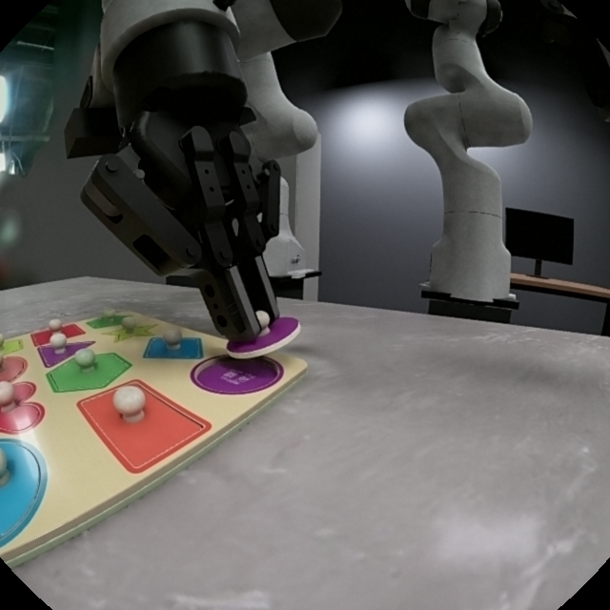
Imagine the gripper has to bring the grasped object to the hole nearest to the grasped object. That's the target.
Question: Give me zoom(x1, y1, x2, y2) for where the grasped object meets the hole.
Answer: zoom(170, 280, 400, 510)
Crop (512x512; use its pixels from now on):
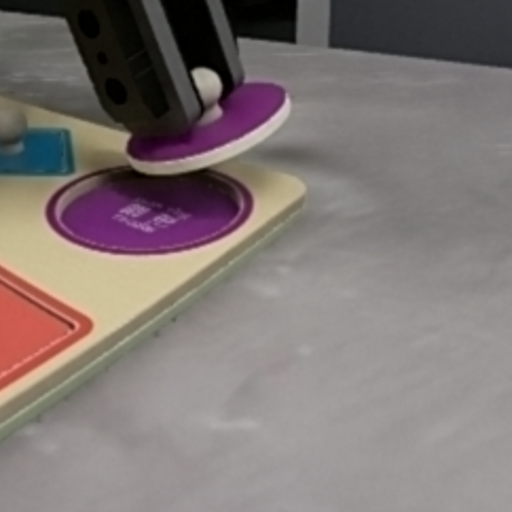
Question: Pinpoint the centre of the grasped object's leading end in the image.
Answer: (209, 130)
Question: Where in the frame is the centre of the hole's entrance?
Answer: (149, 202)
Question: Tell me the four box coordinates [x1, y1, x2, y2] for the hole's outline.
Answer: [58, 167, 240, 248]
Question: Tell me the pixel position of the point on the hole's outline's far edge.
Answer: (151, 167)
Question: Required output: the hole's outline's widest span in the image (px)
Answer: 182 px
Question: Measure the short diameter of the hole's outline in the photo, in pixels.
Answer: 80 px
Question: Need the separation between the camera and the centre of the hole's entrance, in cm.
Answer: 14.4 cm
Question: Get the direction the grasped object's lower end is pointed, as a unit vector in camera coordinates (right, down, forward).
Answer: [0.28, 0.92, 0.28]
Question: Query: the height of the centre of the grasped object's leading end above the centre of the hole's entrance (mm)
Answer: 13 mm
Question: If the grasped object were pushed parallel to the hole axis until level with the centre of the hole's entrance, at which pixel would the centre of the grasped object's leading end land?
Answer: (210, 178)
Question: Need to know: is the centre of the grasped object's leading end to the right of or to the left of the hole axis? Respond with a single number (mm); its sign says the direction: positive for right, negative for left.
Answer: +15
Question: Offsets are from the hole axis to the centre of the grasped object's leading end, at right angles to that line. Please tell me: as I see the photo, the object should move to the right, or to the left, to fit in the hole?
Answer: To the left
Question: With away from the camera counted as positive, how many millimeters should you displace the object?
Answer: -13 mm
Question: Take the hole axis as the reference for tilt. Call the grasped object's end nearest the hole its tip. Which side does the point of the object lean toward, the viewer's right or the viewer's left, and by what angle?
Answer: The viewer's right, 18°
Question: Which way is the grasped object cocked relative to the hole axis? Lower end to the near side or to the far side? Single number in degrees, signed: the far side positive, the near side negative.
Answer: +1
